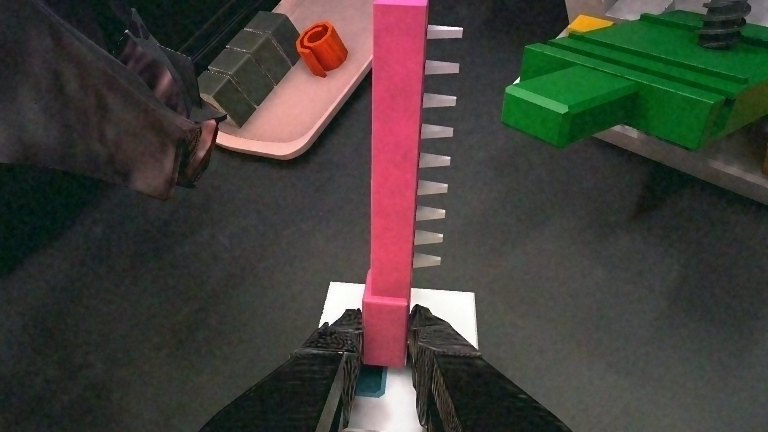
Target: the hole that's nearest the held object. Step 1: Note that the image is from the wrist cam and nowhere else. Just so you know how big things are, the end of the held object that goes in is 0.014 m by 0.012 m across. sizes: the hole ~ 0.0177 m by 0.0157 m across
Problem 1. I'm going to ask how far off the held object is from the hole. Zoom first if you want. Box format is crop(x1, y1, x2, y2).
crop(250, 202, 480, 432)
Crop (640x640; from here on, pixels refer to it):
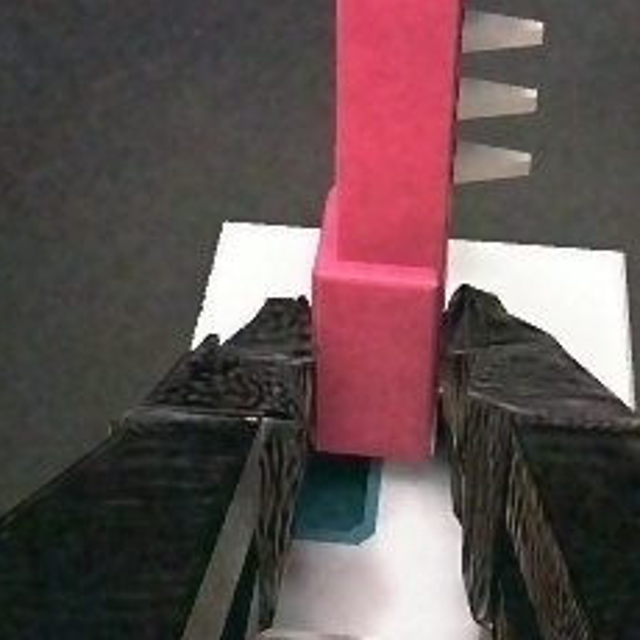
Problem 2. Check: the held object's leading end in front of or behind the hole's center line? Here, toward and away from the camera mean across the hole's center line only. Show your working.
Leading end at (378,410), hole at (292,453)
Gap along the axis ≈ 2.2 mm
Pushed straight in, it lands at (378,425)
Its miss has a component of 29.0 px away from the viewer
Scale that way ≈ 7.61 px/mm
Offset = 29.0 / 7.61 = 3.8 mm
Final answer: behind
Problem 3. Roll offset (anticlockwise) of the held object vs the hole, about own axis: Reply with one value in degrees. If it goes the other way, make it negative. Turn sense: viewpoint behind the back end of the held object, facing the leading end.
-1
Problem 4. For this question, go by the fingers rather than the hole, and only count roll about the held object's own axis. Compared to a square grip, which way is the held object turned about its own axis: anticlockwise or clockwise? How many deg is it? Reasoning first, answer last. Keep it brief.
Across its leading end, its midline runs from (320,405) to (437,415)
Square in the fingers, that would run from (319,409) to (437,411)
So it's rolled about 5° clockwise
Final answer: clockwise, 5°
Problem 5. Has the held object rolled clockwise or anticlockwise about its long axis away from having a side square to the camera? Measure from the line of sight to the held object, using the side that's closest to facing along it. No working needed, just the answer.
clockwise
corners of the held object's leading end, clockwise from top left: (329,356), (441,366), (432,469), (310,457)
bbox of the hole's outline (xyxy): [199, 382, 378, 532]
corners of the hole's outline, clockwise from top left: (230,382), (378,394), (361,532), (199,518)
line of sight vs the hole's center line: 41°
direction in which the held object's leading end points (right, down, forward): [-0.02, 0.84, 0.54]
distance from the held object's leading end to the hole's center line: 9.5 mm
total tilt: 1°
